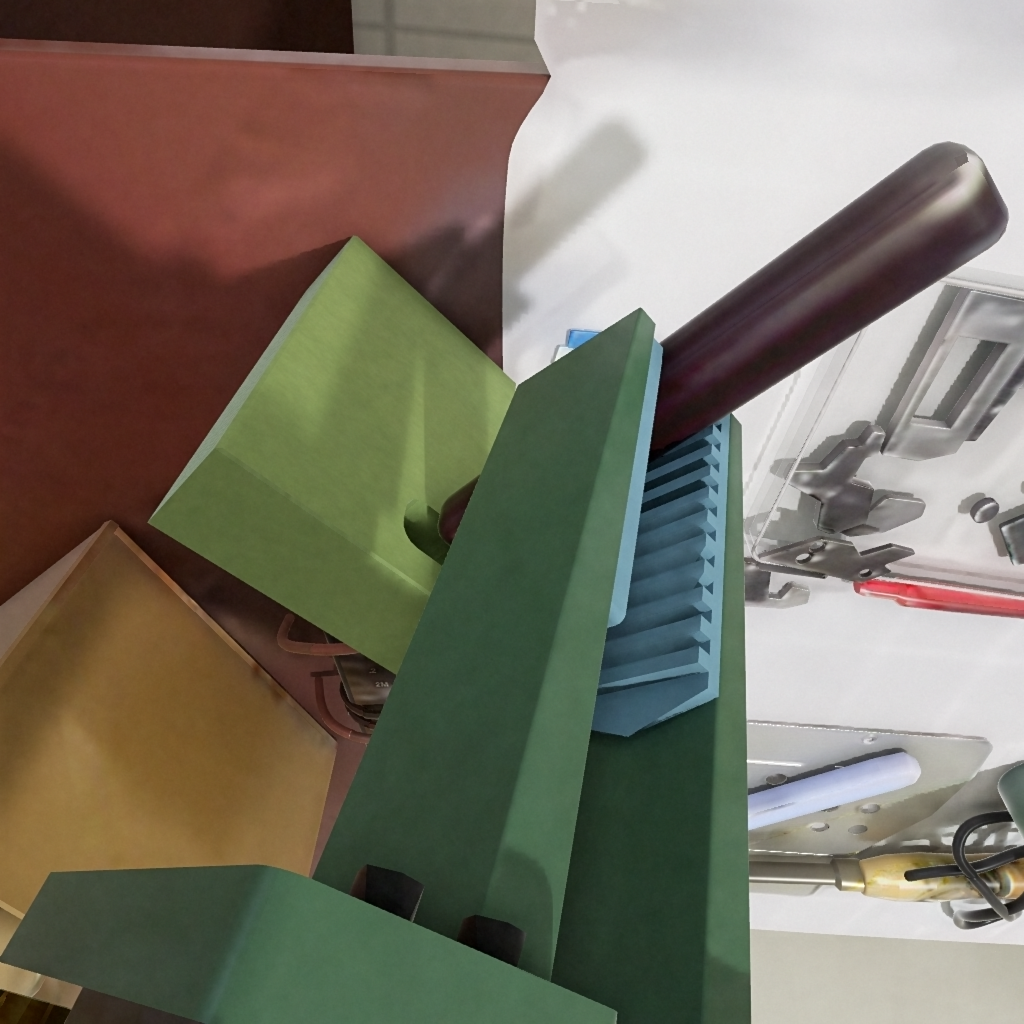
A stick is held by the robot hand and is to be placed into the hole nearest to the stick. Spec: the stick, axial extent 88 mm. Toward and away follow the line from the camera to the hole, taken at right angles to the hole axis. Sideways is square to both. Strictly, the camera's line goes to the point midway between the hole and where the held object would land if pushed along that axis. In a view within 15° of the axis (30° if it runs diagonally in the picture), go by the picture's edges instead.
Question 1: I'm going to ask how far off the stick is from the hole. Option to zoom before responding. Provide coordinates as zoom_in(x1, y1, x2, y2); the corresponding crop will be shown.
zoom_in(350, 440, 540, 630)
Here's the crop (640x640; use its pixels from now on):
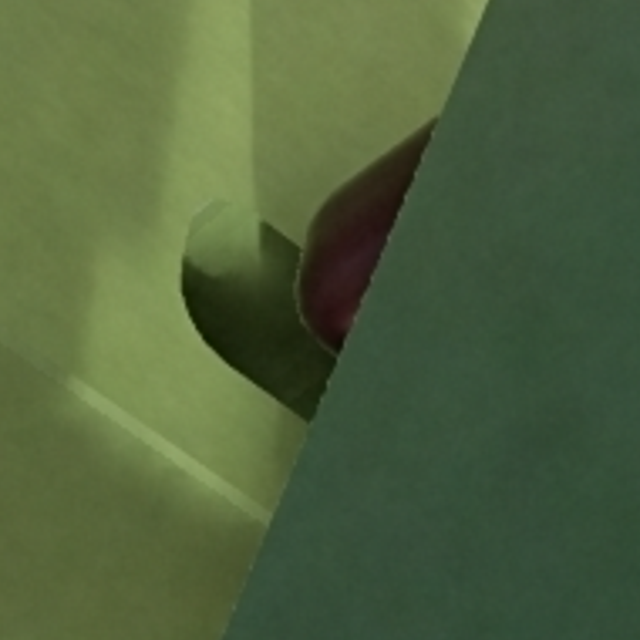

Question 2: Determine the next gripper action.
Tilt the stick's tail end 2.4 degrees up in the image, pivoting on its leading end. Move the stick 2.7 mm up in the image and 3.5 mm toward the camera. Then slide it straight in.
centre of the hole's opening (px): [292, 323]
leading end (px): [362, 335]
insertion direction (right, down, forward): [-0.71, 0.53, 0.46]
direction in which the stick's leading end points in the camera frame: [-0.73, 0.49, 0.48]

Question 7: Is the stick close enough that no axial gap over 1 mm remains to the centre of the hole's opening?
yes
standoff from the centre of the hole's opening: 0.6 mm
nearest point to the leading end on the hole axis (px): [300, 317]
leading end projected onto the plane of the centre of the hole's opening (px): [354, 341]
